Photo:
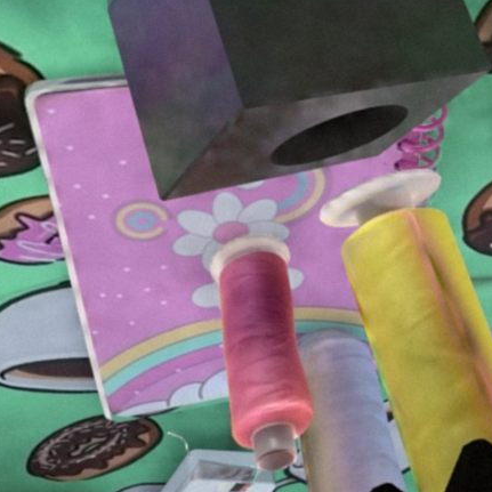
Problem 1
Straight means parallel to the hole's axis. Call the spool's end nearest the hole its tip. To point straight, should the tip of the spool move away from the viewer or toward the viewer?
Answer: toward
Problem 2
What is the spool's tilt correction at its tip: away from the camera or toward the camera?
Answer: The tip needs 7.4° toward the camera.
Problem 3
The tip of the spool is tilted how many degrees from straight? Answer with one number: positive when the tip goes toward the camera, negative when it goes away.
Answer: -7.4°
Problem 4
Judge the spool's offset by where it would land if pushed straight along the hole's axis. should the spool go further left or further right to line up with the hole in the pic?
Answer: further left
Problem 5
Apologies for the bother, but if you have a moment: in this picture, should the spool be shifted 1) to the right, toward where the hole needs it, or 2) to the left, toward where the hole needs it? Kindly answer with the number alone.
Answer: 2
